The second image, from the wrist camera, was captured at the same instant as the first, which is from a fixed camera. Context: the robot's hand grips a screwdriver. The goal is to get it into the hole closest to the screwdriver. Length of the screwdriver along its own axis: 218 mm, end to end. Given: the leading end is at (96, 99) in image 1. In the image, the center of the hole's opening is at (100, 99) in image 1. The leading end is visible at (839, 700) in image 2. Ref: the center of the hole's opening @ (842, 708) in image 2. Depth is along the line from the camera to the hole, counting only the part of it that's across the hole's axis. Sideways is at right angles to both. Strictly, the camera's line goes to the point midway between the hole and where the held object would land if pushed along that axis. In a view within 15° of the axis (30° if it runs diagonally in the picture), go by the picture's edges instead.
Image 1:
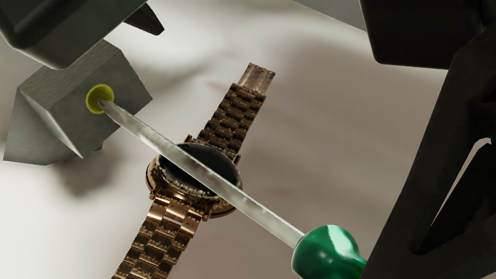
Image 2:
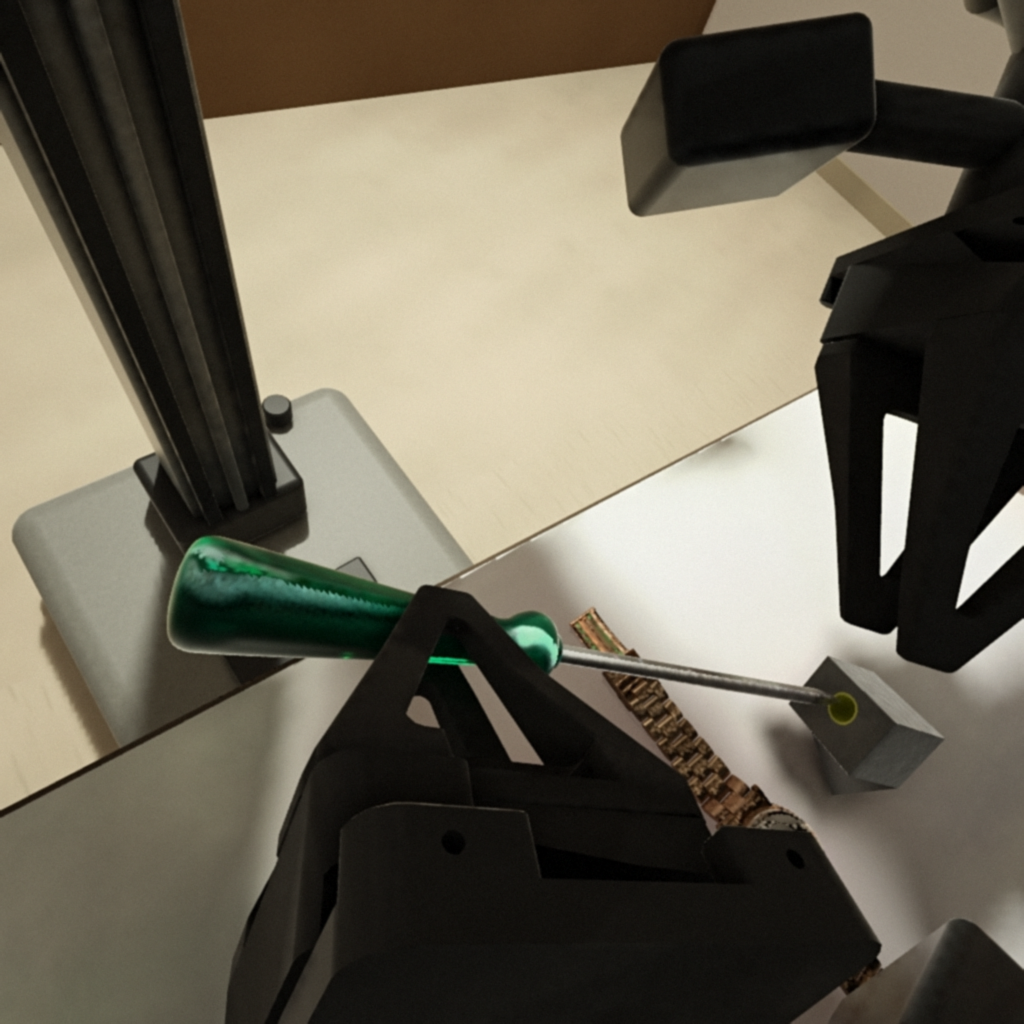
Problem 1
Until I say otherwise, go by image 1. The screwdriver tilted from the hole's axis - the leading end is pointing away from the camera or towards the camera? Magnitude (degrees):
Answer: towards, 6°
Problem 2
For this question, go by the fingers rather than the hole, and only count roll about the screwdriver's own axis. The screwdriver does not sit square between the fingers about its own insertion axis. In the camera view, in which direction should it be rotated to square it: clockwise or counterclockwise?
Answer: Clockwise
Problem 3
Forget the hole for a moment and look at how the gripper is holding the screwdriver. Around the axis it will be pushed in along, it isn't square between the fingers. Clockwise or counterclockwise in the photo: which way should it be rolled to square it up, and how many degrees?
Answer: clockwise, 12 degrees
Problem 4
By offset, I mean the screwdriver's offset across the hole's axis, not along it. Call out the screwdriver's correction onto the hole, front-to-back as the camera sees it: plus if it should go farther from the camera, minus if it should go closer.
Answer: +2.2 mm
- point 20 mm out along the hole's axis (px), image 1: (125, 116)
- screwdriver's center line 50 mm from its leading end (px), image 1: (174, 153)
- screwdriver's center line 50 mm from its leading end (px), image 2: (735, 683)
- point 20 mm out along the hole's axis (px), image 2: (805, 696)
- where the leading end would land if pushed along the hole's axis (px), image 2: (843, 701)
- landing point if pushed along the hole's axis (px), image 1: (94, 97)
